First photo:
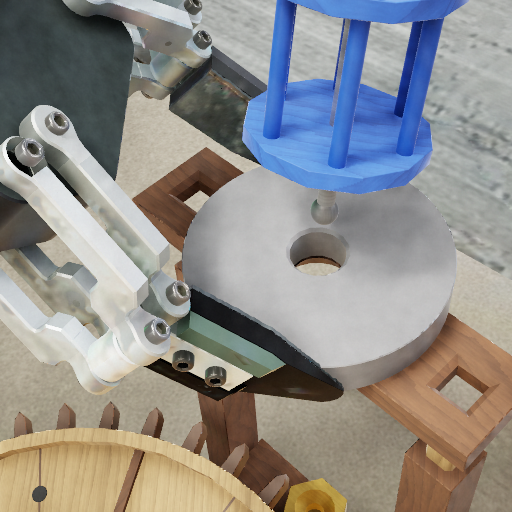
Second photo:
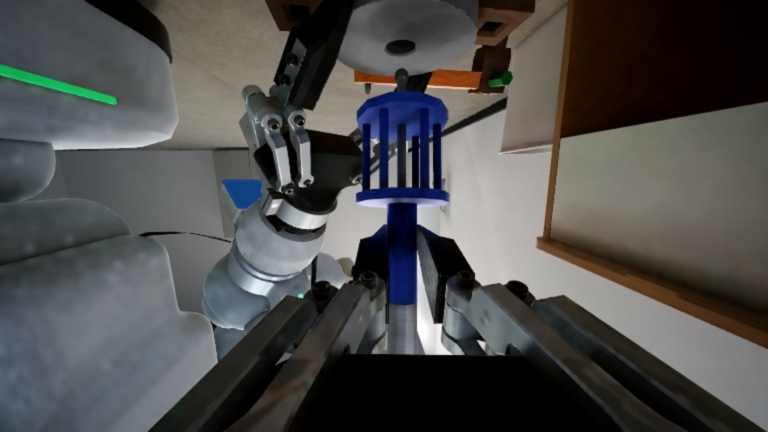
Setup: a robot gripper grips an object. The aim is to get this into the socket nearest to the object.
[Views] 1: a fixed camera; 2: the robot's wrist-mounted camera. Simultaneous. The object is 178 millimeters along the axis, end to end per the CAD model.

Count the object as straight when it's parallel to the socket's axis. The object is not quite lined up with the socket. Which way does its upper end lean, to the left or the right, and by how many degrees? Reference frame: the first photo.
To the right, 6.7°

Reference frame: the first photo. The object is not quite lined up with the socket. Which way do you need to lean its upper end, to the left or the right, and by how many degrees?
To the left, 6.7°

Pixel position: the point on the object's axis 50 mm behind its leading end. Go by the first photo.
(349, 60)

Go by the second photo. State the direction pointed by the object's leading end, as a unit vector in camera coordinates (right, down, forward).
[0.00, -1.00, 0.05]

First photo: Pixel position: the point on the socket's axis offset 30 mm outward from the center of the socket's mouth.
(319, 178)

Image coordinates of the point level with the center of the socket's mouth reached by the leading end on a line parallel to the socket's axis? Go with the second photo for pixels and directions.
(401, 47)

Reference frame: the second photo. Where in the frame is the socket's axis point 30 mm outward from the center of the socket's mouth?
(400, 105)

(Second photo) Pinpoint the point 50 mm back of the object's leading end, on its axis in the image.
(401, 157)

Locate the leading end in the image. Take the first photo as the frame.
(322, 222)

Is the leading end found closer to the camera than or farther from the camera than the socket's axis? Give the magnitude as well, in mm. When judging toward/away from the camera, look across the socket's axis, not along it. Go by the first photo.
Farther, 1.2 mm

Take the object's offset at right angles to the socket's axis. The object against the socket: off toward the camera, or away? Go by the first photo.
away

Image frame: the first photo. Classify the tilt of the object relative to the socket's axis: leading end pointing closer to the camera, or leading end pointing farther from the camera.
Closer

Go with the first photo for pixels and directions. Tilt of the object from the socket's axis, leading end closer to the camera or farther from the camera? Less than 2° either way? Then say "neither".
Closer

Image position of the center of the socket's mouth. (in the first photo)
(318, 251)

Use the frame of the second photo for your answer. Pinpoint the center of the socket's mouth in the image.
(400, 48)

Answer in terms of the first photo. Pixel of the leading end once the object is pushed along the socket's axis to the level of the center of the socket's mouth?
(322, 248)

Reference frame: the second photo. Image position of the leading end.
(401, 69)

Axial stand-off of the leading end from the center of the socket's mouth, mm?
11.4 mm

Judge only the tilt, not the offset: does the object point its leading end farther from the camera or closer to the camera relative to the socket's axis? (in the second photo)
Farther

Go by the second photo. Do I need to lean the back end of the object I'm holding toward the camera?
No.
